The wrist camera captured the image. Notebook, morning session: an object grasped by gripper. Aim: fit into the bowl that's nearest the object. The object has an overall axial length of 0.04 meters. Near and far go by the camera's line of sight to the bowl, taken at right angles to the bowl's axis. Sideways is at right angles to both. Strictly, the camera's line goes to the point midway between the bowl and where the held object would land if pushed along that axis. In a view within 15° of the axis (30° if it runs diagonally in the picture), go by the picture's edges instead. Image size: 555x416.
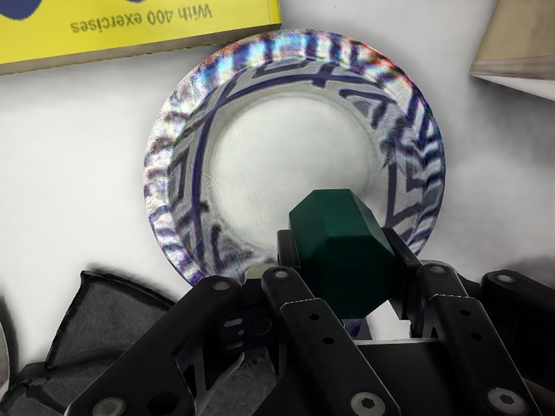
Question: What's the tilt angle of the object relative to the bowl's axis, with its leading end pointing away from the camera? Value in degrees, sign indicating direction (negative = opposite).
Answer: -8
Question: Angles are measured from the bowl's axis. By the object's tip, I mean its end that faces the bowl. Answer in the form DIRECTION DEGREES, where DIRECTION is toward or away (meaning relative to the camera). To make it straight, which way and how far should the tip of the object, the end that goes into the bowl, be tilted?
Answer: away 8
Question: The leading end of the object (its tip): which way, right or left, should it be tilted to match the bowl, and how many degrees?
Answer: Left, 4°
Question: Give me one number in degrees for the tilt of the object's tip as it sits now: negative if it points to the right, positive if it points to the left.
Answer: -4°
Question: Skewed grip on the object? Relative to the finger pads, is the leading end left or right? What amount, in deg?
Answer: left, 1 degree
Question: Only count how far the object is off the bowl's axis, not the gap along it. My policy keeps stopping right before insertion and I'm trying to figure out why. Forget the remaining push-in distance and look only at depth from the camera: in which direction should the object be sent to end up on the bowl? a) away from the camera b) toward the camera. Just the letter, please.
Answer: b
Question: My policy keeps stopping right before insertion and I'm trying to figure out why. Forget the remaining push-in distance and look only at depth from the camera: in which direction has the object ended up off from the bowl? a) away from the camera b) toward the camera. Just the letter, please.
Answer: a
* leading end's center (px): (329,226)
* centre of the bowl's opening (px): (298,196)
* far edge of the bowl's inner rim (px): (344,297)
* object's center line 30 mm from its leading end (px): (342,264)
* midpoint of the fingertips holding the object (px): (332,247)
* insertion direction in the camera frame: [-0.06, -0.31, 0.95]
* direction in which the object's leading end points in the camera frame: [-0.05, -0.45, 0.89]
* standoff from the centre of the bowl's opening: 22 mm
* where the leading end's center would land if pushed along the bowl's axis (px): (321,210)
